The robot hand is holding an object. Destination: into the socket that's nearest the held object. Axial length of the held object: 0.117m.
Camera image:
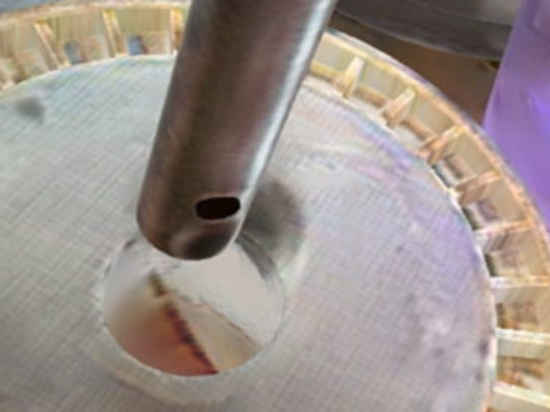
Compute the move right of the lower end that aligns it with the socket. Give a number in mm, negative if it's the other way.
2
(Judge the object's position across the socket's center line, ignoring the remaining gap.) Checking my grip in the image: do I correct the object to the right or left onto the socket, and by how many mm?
Right, 2 mm
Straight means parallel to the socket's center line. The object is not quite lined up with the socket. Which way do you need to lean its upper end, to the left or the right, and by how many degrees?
To the left, 7.1°
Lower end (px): (188, 217)
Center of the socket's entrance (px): (195, 295)
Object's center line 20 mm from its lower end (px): (217, 135)
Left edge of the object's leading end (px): (135, 209)
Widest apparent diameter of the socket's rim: 184 px
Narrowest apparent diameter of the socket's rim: 155 px
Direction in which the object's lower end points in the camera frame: [-0.41, 0.51, 0.76]
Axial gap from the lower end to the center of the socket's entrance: 22 mm
